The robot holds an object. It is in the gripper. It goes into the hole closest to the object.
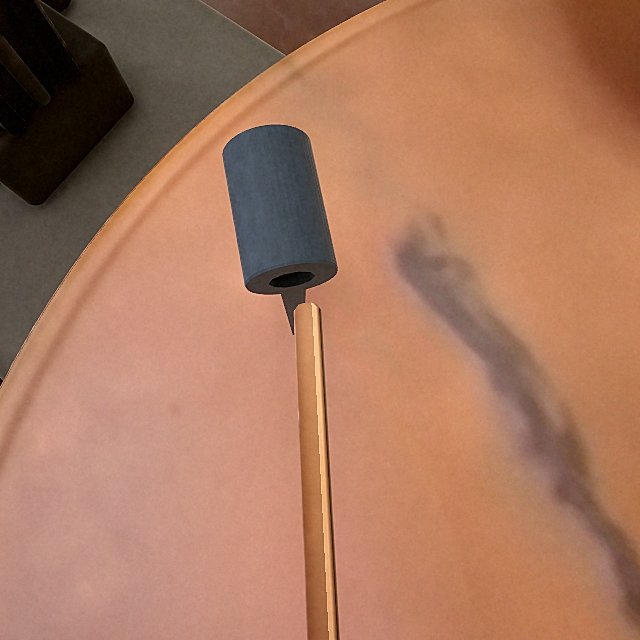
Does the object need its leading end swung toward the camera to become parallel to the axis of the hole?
Yes

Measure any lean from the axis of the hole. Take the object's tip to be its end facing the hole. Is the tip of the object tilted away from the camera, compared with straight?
Yes

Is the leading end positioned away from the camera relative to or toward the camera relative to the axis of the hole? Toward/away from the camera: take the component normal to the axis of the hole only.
Toward

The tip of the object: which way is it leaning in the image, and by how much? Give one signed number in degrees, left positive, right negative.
-8°

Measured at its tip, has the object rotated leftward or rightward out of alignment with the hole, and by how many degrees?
Rightward, 8°

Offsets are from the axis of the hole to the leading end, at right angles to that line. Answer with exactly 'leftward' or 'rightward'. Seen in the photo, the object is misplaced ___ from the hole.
rightward
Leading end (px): (307, 306)
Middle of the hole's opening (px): (292, 279)
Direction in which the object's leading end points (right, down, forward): [-0.05, -0.95, 0.32]
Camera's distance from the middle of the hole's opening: 11.2 cm
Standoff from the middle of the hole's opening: 8 mm
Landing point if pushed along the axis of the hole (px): (299, 268)
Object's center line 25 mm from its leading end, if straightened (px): (331, 427)
